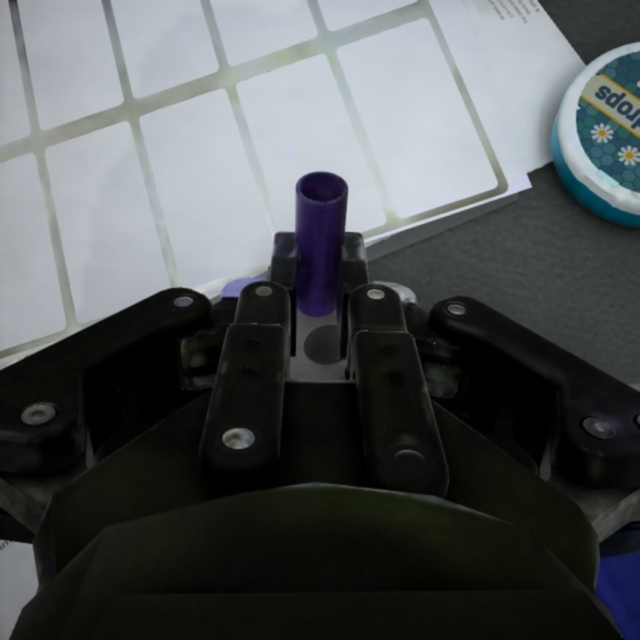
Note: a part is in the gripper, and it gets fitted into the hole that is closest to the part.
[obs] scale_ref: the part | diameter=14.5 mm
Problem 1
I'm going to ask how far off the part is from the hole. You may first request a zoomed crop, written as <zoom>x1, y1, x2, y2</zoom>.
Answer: <zoom>170, 160, 440, 430</zoom>
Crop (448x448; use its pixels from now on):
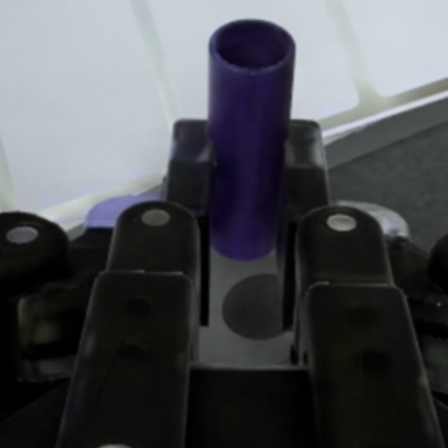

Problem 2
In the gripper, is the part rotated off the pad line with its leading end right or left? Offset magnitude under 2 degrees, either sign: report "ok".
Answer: ok

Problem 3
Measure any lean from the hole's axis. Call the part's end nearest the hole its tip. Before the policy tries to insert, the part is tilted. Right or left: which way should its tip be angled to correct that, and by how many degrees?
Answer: Right, 10 degrees

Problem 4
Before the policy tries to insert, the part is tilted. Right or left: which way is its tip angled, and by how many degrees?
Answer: Left, 10 degrees

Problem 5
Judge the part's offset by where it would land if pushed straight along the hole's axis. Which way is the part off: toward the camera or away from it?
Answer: Away from the camera, 4 mm.

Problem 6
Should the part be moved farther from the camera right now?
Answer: No

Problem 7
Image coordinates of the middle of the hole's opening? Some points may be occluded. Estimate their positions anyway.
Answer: [262, 305]

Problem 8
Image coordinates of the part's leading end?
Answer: [243, 233]

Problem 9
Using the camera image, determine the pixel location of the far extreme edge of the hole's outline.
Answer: [256, 274]

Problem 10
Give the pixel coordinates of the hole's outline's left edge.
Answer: [222, 314]

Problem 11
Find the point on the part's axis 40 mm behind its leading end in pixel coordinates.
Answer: [250, 70]

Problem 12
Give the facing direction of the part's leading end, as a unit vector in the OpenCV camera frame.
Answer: [-0.03, 0.64, 0.76]

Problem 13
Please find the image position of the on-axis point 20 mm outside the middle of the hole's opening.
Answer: [249, 241]

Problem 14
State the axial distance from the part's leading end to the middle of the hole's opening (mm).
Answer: 18 mm

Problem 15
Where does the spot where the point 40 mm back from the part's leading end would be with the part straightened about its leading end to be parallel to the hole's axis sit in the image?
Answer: [208, 72]

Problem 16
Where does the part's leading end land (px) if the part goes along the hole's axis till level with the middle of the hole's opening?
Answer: [255, 291]
